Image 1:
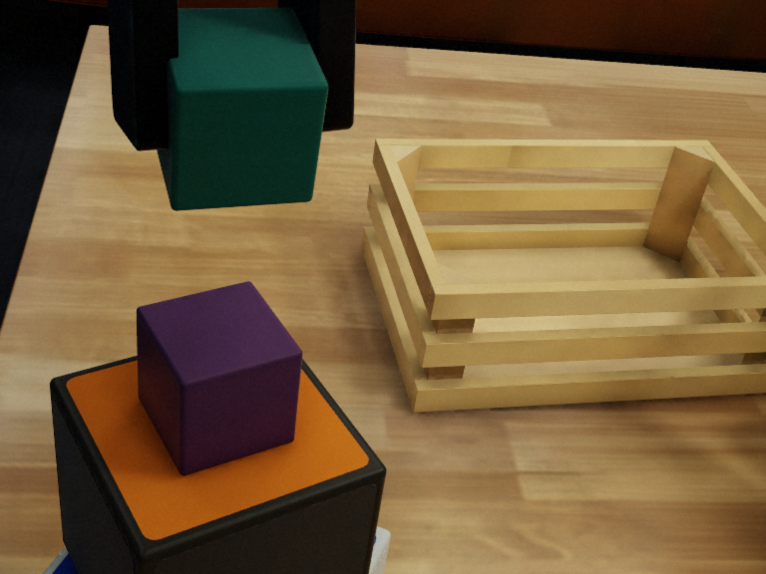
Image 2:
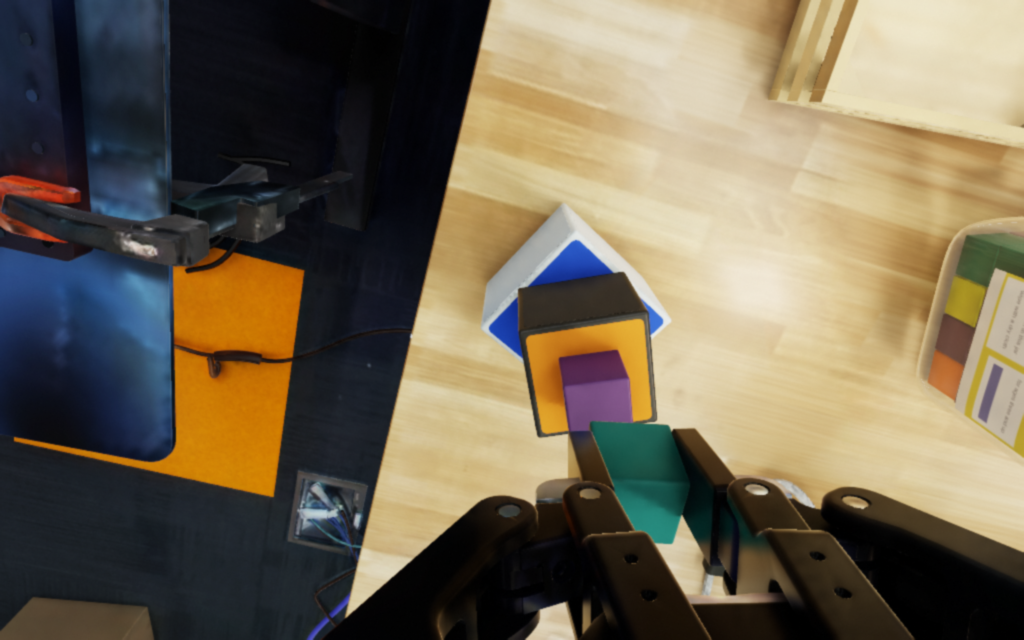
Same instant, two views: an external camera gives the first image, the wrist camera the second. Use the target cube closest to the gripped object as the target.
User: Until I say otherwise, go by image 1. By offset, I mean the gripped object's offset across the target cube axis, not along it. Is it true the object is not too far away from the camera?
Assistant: No

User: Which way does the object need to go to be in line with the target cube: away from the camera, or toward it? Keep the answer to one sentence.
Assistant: It needs to go toward the camera.

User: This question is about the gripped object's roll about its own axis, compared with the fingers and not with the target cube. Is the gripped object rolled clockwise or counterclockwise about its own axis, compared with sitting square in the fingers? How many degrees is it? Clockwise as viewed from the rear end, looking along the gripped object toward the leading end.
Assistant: 5° clockwise

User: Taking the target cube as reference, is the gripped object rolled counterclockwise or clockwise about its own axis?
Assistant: clockwise

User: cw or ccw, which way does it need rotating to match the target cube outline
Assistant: ccw

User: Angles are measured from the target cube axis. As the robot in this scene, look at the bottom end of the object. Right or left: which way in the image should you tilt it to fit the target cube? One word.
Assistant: right

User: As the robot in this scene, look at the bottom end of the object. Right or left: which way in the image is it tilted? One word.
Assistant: left

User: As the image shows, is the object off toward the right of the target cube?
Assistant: Yes

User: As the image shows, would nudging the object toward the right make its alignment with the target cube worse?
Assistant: Yes

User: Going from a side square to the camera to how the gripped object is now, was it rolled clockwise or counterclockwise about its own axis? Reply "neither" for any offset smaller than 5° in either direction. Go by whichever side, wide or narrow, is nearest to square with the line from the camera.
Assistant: counterclockwise

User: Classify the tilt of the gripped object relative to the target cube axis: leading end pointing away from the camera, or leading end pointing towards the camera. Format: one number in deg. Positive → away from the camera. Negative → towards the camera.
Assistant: +6

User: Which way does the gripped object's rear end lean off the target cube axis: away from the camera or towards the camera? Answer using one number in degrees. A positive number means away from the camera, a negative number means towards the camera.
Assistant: -6
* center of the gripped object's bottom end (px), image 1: [229, 164]
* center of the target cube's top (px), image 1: [218, 328]
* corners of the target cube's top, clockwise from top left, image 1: [133, 305], [251, 277], [305, 351], [181, 385]
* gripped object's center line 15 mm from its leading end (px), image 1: [235, 95]
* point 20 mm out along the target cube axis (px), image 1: [221, 245]
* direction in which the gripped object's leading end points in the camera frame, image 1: [-0.16, 0.72, 0.67]
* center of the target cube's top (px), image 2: [599, 410]
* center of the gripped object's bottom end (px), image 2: [623, 451]
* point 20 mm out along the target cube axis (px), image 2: [607, 441]
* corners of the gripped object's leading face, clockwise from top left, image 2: [589, 419], [669, 423], [654, 481], [579, 478]
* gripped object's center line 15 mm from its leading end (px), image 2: [631, 486]
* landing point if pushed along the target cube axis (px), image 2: [607, 397]
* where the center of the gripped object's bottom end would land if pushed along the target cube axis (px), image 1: [223, 308]
